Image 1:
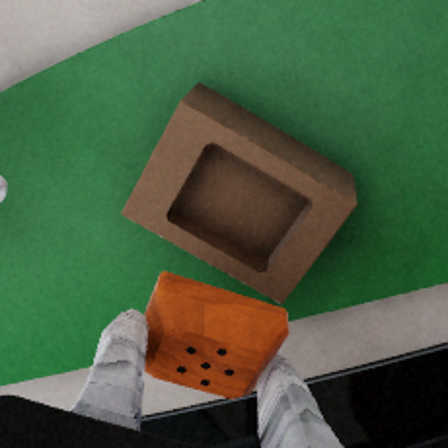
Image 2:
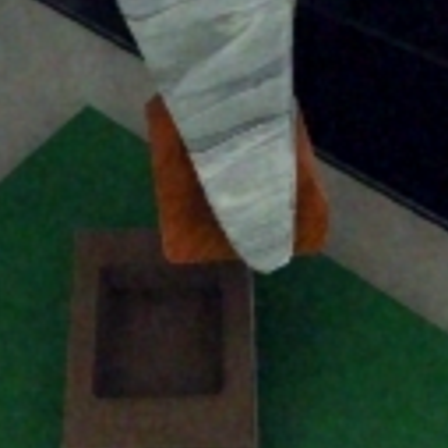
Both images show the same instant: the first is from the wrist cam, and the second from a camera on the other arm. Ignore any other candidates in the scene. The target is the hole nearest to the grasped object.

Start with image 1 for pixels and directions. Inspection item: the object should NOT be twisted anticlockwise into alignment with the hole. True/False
True

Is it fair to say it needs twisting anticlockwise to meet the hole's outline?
No

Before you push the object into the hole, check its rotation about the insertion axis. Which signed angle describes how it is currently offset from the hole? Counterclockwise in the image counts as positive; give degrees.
+7°

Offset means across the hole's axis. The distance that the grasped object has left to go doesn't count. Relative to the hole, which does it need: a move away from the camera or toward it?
toward

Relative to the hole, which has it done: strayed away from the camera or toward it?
away

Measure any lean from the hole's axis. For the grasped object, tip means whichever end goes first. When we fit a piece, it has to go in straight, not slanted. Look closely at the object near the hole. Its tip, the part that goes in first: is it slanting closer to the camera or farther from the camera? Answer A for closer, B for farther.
A

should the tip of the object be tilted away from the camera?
yes

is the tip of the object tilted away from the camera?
no

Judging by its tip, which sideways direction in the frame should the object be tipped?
Right
